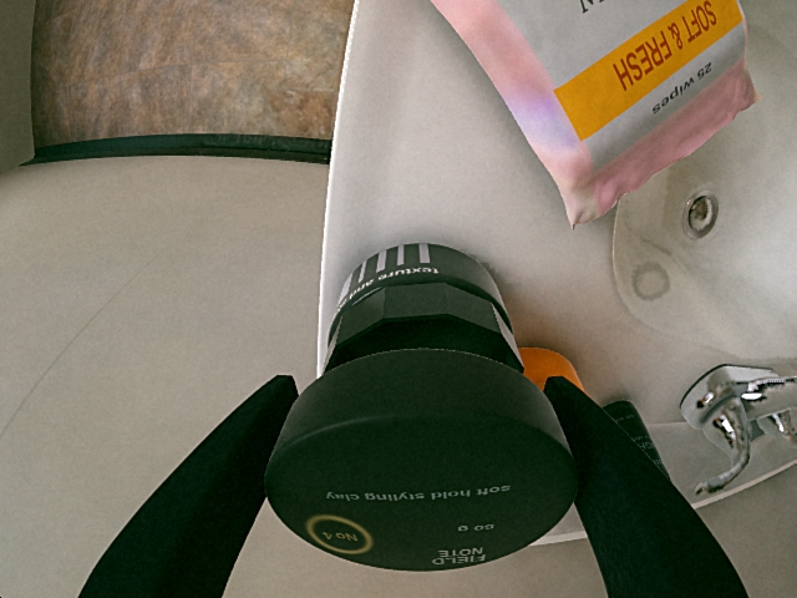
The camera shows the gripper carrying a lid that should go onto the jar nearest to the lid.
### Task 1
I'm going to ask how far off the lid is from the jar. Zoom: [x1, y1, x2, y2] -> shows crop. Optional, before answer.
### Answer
[280, 208, 670, 598]
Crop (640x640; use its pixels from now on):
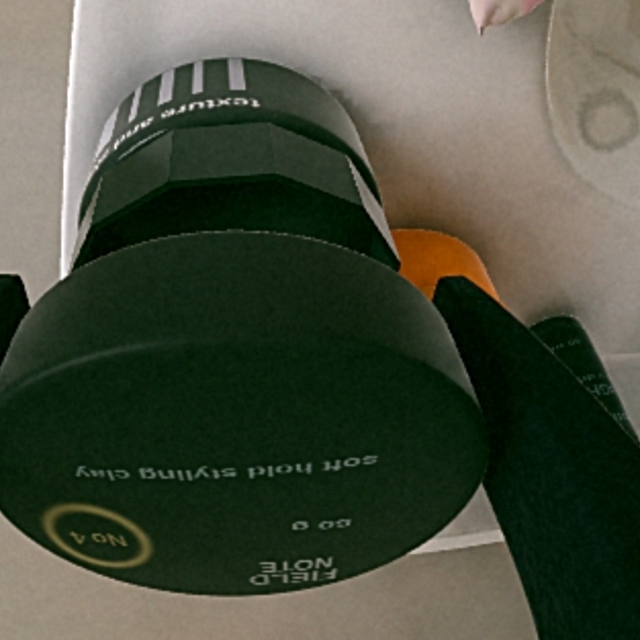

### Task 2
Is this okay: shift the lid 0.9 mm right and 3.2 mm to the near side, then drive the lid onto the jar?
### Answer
No. That move goes the wrong way. Swing the lid's tail end 8 degrees to the far side, pivoting on its leading end. Move the lid 0.9 mm right and 3.2 mm to the far side. Then guide it straight on.
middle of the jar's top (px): (233, 308)
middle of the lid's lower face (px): (231, 412)
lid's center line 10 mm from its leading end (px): (231, 462)
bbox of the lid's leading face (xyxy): [9, 226, 454, 514]
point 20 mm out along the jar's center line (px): (236, 395)
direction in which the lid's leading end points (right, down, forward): [0.05, -0.43, 0.90]
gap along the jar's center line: 25.3 mm
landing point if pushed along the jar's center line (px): (229, 297)
